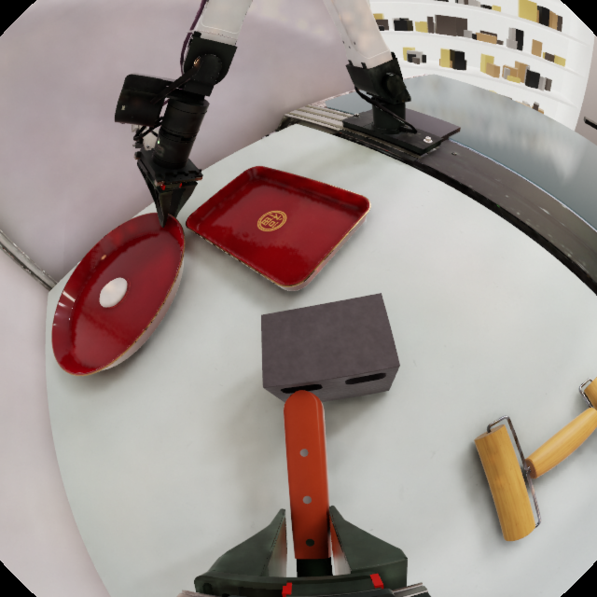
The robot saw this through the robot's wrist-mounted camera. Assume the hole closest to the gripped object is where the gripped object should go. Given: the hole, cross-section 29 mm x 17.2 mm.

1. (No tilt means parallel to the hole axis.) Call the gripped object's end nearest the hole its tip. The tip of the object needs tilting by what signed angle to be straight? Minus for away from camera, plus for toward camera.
+6°
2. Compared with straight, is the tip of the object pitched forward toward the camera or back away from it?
The tip is pitched back away from the camera.
